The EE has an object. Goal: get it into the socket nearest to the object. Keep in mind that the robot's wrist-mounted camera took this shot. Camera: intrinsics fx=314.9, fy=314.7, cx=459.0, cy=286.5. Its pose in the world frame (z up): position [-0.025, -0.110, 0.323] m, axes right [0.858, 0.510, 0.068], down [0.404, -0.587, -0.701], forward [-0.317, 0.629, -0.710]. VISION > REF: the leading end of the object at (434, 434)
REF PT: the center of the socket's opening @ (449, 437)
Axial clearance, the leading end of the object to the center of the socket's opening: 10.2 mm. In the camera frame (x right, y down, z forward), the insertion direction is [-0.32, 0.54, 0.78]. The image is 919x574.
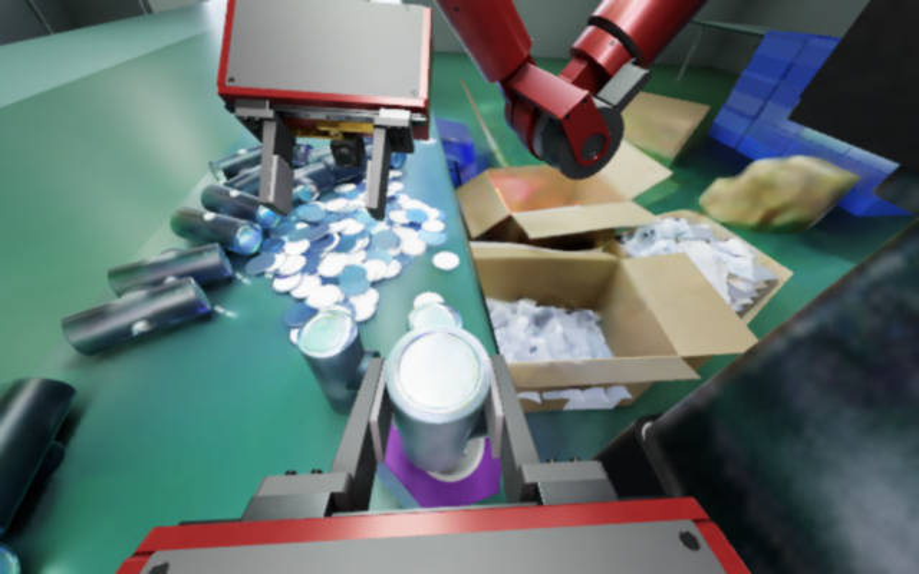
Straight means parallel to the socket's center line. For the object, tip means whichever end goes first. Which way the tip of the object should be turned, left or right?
It should be turned to the left.

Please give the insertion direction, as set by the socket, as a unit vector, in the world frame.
[-0.30, 0.01, -0.95]

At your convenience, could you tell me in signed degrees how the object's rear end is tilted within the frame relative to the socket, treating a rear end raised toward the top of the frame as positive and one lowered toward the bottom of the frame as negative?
+4°

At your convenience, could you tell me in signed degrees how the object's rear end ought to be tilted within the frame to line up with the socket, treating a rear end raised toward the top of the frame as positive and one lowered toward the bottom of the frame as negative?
-4°

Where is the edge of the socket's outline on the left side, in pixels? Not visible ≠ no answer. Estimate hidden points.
(417, 435)

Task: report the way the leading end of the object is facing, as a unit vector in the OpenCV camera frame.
[-0.08, 0.63, 0.77]

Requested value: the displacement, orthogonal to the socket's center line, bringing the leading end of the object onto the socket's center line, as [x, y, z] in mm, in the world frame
[11.4, 7.9, -3.6]

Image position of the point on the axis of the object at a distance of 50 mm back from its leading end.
(436, 411)

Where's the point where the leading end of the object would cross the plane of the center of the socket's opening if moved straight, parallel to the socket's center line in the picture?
(431, 437)

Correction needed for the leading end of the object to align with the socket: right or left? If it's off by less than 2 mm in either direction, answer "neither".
Right

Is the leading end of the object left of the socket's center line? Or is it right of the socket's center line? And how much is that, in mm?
Left, 14.3 mm

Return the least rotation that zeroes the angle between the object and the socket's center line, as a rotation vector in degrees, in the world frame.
[-4, 14, 1]

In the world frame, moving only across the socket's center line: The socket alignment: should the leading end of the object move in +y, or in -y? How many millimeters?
+y, 7.9 mm

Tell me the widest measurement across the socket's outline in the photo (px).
71 px

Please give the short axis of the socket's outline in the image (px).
62 px
